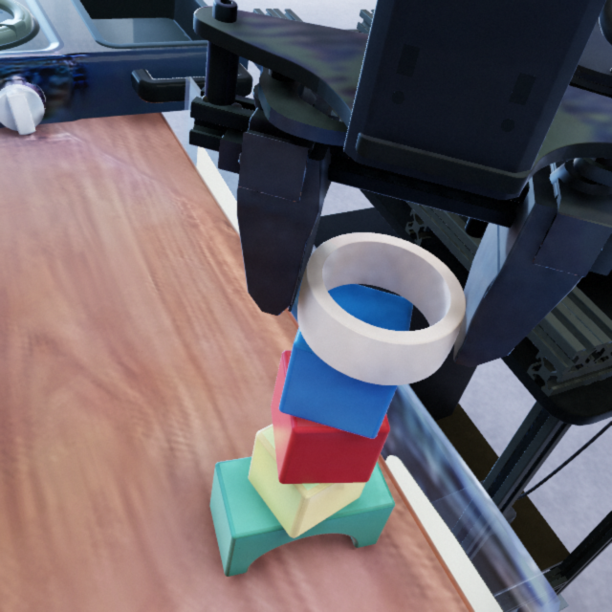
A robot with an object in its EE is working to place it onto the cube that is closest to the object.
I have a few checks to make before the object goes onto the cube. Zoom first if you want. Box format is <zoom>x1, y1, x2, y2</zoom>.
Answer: <zoom>240, 220, 530, 510</zoom>
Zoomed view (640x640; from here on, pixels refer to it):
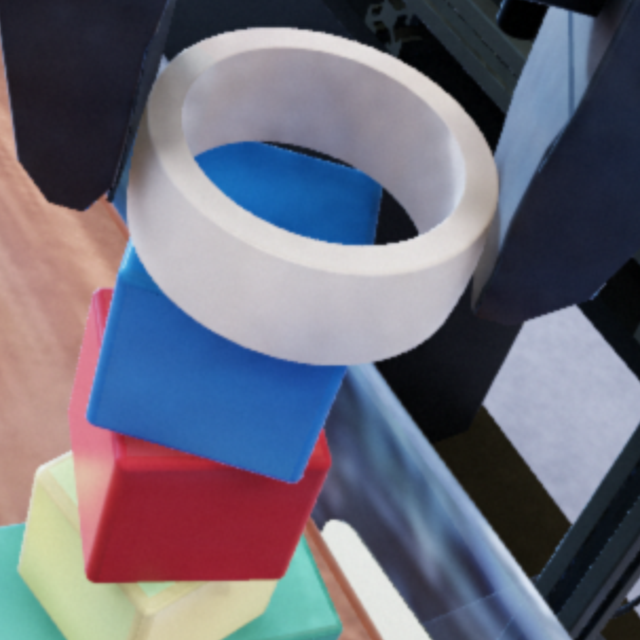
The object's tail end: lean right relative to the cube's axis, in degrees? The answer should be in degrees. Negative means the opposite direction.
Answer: -0.6
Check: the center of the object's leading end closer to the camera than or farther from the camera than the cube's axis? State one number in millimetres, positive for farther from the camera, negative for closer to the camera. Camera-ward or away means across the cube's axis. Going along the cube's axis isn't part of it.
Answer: -3.5
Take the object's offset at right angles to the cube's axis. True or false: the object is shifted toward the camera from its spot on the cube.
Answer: True
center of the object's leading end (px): (293, 233)
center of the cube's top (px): (259, 220)
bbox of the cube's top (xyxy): [115, 112, 387, 343]
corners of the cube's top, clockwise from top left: (171, 112), (387, 172), (360, 343), (115, 273)
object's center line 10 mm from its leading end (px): (313, 171)
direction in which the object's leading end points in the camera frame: [-0.16, 0.73, 0.66]
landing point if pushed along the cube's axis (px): (287, 249)
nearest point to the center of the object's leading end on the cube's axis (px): (264, 204)
